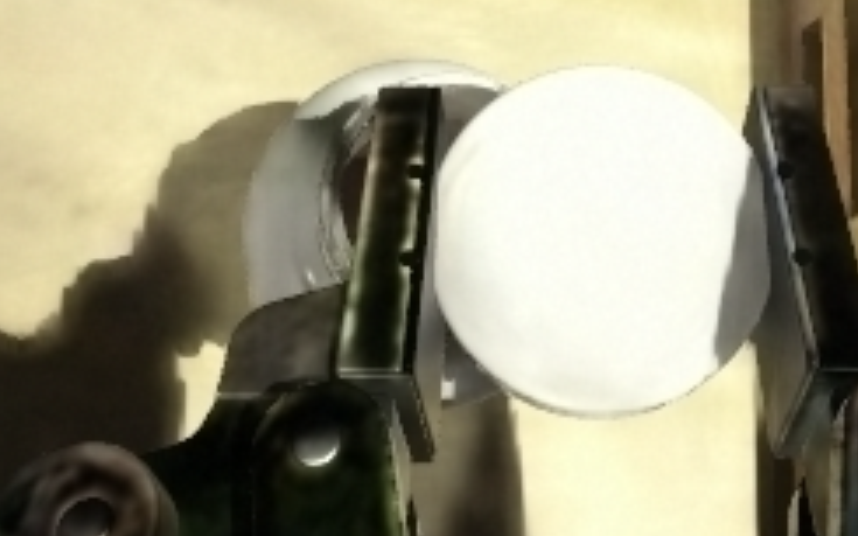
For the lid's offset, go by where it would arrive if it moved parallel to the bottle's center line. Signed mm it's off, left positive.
-14.5 mm
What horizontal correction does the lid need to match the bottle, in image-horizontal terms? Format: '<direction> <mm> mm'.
left 14.5 mm
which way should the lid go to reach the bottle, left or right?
left
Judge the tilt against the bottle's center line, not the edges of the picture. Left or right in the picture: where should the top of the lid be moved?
Right
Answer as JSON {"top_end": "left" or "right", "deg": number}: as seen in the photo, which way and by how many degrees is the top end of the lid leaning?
{"top_end": "left", "deg": 16}
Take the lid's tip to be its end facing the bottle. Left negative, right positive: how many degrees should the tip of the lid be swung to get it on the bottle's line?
-16°
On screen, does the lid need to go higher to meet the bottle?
Yes
